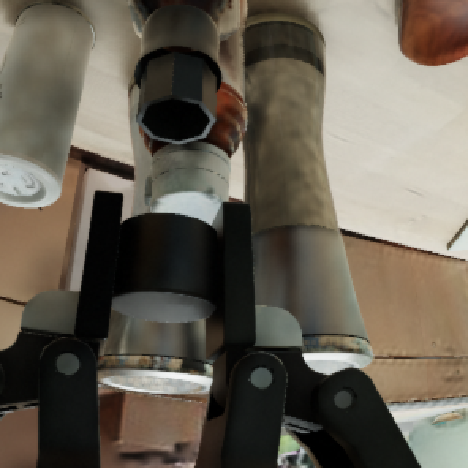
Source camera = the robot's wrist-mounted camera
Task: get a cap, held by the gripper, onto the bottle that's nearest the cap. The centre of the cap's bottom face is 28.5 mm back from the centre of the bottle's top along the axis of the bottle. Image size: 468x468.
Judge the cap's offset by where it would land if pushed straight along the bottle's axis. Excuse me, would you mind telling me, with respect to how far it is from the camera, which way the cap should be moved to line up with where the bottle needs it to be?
Nearer the camera
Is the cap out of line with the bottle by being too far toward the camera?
No
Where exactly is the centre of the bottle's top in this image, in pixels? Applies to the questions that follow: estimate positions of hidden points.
x=175, y=121
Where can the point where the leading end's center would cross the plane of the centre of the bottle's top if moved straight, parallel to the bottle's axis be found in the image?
x=173, y=146
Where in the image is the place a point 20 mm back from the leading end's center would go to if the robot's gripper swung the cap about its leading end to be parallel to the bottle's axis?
x=161, y=307
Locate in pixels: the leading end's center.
x=167, y=235
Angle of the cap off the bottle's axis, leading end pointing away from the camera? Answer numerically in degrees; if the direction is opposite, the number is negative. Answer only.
-1
